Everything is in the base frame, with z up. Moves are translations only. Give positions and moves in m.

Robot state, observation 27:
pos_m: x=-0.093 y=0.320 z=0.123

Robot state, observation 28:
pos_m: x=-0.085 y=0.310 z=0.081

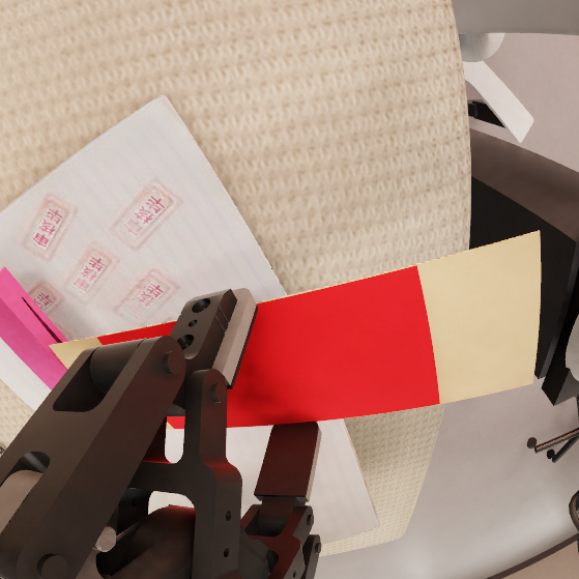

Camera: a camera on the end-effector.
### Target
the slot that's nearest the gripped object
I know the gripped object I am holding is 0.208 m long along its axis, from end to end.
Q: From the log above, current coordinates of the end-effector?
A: x=-0.085 y=0.310 z=0.081

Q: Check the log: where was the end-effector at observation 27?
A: x=-0.093 y=0.320 z=0.123

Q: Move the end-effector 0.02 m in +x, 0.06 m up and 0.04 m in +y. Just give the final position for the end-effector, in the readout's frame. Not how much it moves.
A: x=-0.065 y=0.350 z=0.141
